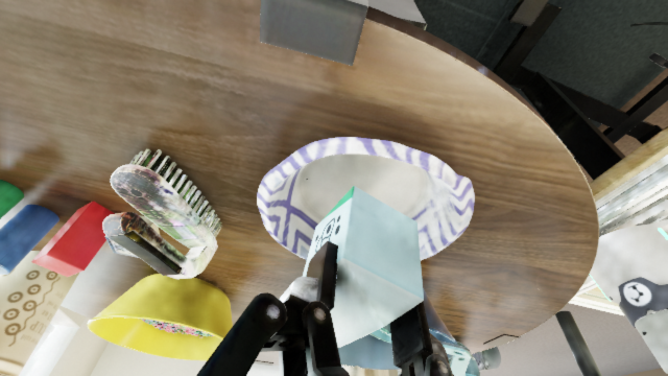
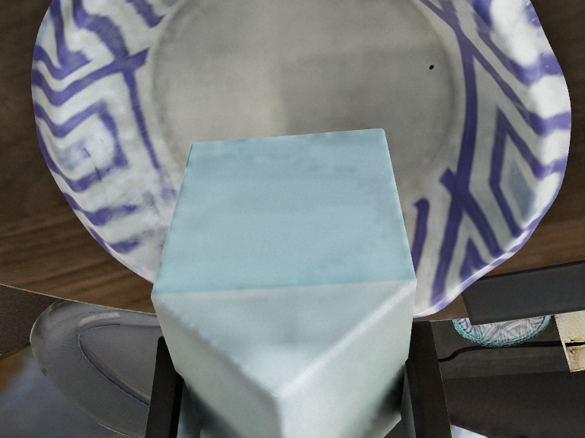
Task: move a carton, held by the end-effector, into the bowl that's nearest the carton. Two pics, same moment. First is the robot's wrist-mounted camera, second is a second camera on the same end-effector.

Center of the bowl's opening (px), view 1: (362, 223)
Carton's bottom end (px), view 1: (364, 223)
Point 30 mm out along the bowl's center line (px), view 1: (362, 260)
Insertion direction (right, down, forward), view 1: [0.07, -0.72, 0.69]
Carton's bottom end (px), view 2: (295, 208)
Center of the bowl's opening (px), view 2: (287, 180)
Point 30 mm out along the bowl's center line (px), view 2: (271, 253)
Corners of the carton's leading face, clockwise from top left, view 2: (191, 138), (384, 126), (381, 266), (223, 274)
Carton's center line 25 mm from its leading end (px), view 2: (294, 271)
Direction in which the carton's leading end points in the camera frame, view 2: [0.01, -0.65, 0.76]
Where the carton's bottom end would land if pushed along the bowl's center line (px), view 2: (297, 197)
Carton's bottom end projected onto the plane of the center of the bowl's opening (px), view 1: (364, 217)

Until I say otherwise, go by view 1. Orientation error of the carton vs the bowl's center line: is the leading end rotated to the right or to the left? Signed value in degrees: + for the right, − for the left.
5.0

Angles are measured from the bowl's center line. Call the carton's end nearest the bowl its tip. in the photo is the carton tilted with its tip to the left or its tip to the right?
right

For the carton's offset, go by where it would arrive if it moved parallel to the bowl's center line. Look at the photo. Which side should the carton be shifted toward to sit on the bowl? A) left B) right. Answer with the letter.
A

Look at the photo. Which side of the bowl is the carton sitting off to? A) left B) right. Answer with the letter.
B

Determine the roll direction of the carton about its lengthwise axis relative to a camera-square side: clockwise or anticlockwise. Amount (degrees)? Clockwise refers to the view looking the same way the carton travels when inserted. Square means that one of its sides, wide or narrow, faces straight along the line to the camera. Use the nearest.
30.0° clockwise

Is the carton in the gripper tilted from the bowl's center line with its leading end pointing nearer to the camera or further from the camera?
Further

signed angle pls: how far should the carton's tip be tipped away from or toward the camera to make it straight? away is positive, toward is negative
-3.6°

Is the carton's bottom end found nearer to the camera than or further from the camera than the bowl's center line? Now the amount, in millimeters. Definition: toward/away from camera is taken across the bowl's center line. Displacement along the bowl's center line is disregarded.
6.6 mm nearer
